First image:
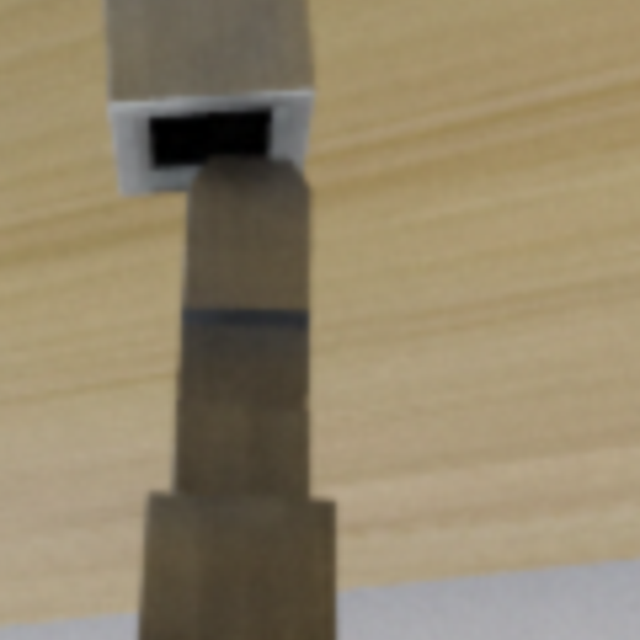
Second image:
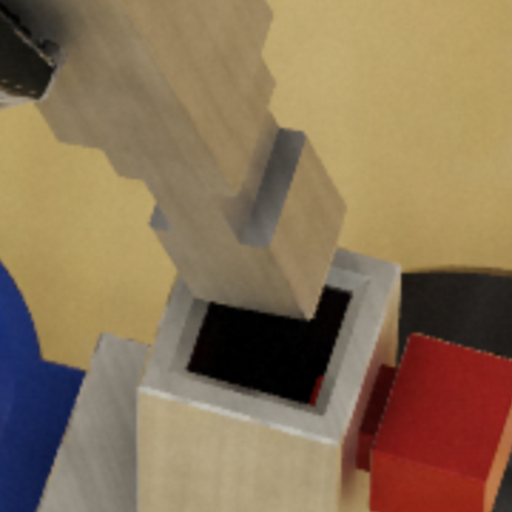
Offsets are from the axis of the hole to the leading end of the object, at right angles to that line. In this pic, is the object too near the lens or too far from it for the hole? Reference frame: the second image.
Too far

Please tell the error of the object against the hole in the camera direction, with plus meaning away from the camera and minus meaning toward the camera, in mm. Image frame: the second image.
+2.5 mm

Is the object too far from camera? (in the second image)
Yes

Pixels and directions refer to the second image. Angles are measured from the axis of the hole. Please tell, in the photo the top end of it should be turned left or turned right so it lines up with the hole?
right

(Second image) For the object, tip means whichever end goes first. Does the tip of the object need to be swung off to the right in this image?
No.

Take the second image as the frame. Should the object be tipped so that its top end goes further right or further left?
right

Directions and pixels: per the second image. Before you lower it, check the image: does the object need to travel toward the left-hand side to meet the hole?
Yes

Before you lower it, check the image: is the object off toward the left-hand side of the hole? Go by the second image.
No

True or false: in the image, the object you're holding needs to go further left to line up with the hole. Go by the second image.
True
